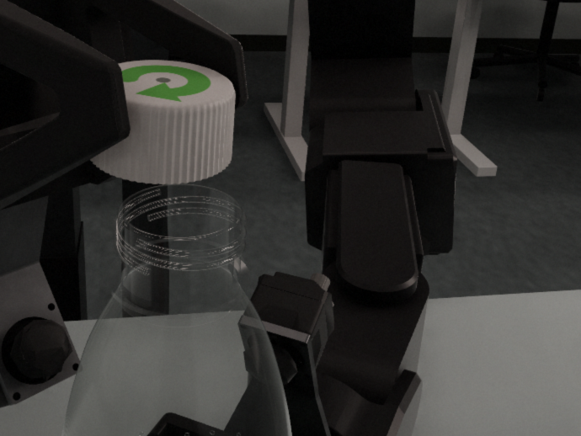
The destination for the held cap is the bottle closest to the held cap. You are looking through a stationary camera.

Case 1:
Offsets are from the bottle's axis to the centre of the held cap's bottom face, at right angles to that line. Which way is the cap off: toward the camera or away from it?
Away from the camera, 8 mm.
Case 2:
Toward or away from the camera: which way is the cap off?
Away from the camera
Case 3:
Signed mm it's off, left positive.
5 mm
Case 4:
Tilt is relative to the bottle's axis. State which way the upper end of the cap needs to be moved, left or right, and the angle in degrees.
Left, 2 degrees
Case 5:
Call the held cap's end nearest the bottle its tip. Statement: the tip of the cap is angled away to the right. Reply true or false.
false
